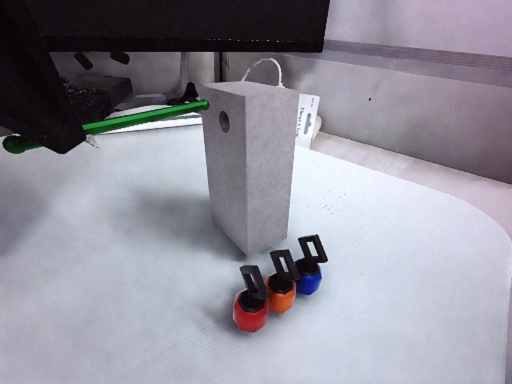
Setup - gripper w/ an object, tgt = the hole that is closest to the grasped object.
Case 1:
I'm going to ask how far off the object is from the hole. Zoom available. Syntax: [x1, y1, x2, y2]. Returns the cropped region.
[150, 50, 280, 180]
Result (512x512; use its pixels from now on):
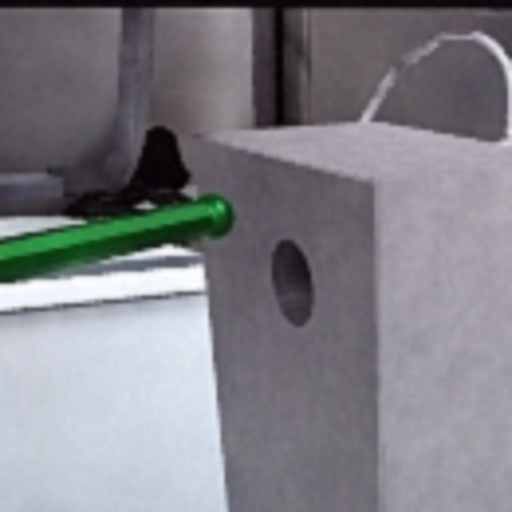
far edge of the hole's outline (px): (273, 284)
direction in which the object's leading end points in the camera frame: [0.62, -0.39, 0.68]
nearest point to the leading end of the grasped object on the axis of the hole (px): (248, 290)
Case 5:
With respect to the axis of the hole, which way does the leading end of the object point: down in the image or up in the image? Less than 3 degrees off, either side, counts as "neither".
up
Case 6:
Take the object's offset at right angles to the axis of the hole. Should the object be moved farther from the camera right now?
No
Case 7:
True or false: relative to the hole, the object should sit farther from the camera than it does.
False
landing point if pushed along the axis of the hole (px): (272, 208)
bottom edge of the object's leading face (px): (233, 233)
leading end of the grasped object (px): (228, 213)
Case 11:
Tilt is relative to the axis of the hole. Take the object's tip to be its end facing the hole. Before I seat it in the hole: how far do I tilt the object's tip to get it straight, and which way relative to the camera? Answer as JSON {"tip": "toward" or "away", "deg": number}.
{"tip": "toward", "deg": 16}
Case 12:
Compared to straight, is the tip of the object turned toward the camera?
No
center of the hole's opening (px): (292, 283)
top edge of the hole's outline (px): (284, 238)
